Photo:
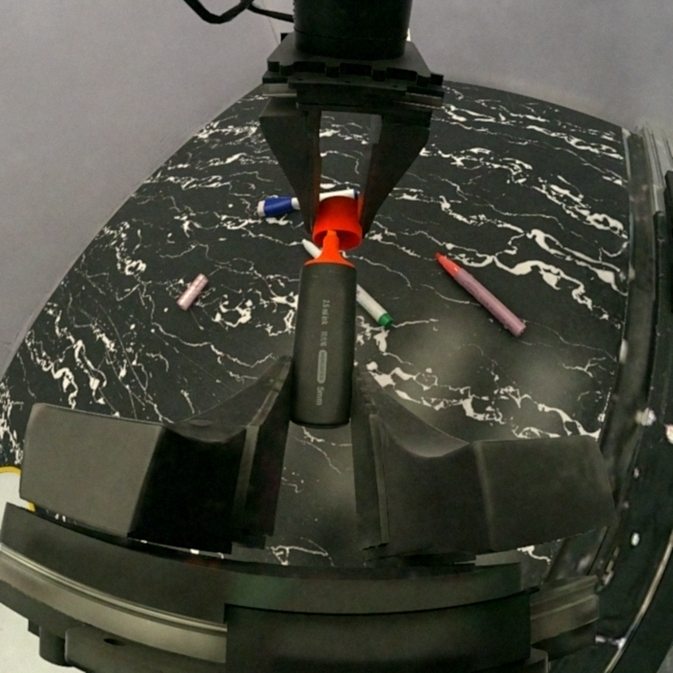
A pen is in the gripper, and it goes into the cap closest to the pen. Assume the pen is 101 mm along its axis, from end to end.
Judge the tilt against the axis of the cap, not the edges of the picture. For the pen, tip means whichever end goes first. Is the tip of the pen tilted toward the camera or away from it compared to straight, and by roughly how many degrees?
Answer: Toward the camera, 5°
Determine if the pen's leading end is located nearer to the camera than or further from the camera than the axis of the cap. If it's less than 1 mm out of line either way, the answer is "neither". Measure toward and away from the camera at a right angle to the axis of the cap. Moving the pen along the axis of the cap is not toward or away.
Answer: nearer
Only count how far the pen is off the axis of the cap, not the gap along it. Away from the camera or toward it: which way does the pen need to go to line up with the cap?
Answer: away
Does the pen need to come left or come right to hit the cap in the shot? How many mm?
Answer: Right, 3 mm
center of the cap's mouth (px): (337, 240)
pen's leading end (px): (332, 230)
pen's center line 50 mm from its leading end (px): (326, 313)
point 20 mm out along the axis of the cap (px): (335, 267)
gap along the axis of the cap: 3 mm
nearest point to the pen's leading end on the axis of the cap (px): (336, 243)
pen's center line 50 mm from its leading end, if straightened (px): (325, 308)
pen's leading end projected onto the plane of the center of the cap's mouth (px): (332, 226)
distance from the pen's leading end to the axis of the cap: 11 mm
